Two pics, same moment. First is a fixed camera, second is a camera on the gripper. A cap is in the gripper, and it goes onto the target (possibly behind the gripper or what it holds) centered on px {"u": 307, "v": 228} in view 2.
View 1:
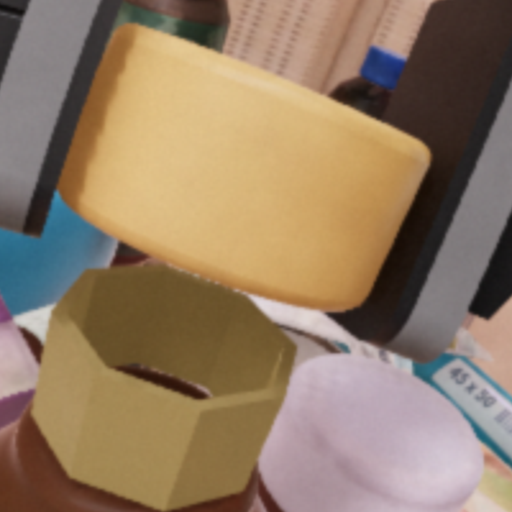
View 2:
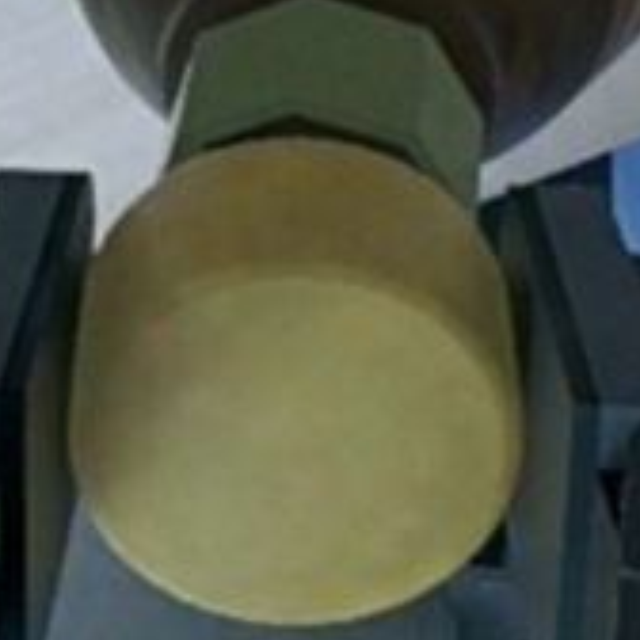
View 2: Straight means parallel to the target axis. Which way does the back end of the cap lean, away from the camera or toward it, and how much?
Toward the camera, 12 degrees.

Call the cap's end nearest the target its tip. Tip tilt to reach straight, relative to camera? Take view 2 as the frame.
12° toward the camera.

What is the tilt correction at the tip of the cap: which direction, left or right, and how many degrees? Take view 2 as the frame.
Right, 5°

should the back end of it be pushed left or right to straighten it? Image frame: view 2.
left
